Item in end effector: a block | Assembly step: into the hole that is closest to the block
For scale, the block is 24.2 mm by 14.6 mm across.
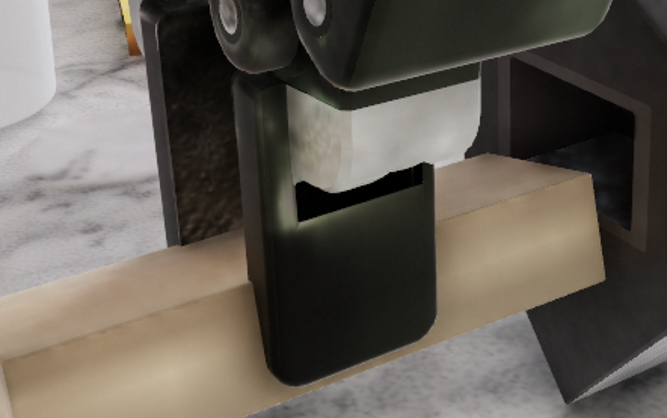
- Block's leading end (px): (544,212)
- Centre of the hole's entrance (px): (568,140)
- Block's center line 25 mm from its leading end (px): (388,265)
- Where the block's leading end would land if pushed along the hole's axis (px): (561,207)
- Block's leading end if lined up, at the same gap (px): (551,145)
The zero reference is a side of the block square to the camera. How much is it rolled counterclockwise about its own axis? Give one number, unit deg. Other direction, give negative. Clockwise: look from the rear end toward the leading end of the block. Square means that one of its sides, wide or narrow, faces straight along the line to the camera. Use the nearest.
-19
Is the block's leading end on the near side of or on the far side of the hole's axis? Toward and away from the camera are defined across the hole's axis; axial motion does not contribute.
Far side
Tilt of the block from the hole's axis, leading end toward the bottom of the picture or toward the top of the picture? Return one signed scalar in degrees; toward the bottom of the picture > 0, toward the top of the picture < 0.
0
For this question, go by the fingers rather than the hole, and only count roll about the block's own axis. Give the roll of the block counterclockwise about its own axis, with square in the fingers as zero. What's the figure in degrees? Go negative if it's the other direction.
13
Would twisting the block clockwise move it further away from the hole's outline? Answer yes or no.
No
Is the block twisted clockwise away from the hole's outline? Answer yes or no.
No
